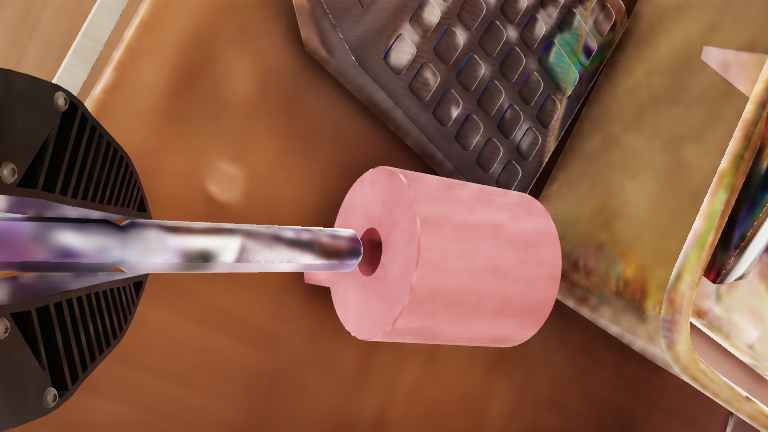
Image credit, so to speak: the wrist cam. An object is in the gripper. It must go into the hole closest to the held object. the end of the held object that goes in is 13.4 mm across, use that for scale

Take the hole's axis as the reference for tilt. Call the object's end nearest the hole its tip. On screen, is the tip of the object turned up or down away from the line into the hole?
up

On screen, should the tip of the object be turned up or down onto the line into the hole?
down

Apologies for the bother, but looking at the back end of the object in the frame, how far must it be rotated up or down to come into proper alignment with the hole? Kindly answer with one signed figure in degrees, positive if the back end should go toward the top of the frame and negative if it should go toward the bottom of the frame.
+5°

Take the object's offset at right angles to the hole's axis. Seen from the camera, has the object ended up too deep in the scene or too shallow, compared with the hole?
Too shallow

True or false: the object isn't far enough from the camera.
True
